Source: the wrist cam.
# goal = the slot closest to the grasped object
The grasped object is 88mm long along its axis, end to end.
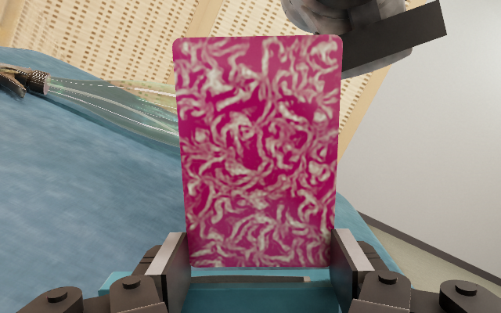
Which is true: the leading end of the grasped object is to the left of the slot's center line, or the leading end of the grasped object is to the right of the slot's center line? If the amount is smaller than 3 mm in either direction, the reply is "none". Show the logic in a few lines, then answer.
Leading end at [260, 266], slot at [227, 278]
Gap along the axis ≈ 6.0 mm
Pushed straight in, it lands at [260, 280]
Its miss has a component of 32.9 px to the right
Scale that way ≈ 2.47 px/mm
Offset = 32.9 / 2.47 = 13.3 mm
Final answer: right
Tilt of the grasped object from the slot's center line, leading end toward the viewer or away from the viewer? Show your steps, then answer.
If it were straight, the grasped object would be seen about 62° from end-on
It's seen about 57° from end-on
Its back end leans 62 - 57 = 5° toward the viewer, so its leading end points away from the viewer
Final answer: away
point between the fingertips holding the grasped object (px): [259, 256]
